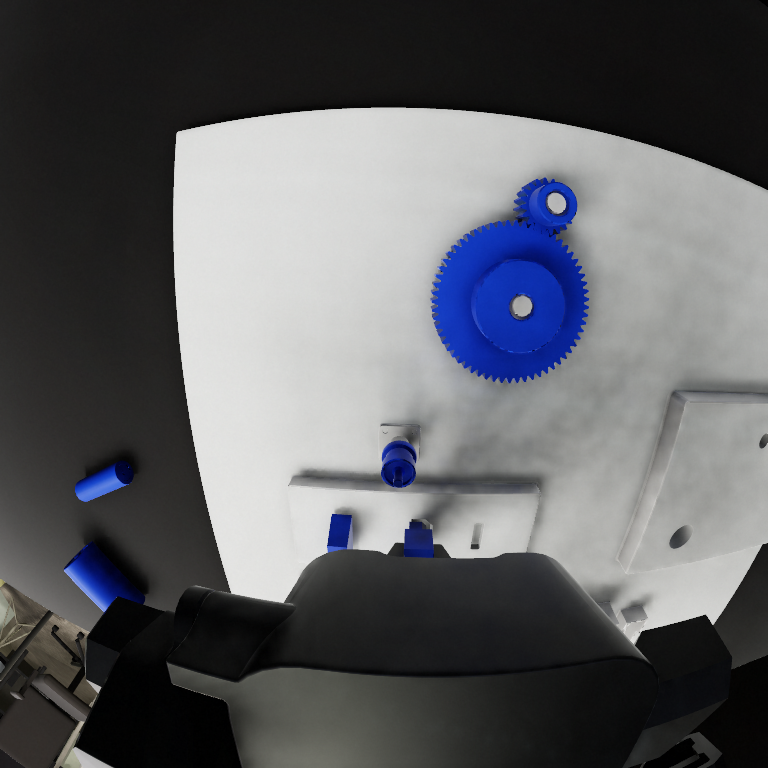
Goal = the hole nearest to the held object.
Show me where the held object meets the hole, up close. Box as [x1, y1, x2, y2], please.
[370, 490, 470, 590]
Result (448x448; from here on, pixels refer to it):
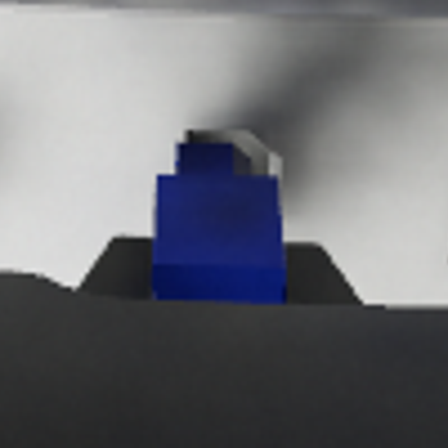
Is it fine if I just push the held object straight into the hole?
Not yet. Swing the held object's tail end 7.6° away from the viewer, pivoting on its leading end. Shift the held object 1.9 mm to the right. Then guide it straight in.
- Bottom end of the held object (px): x=211, y=208
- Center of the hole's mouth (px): x=229, y=200
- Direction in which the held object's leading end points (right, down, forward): [0.06, -0.18, 0.98]
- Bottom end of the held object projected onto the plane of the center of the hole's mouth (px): x=210, y=200
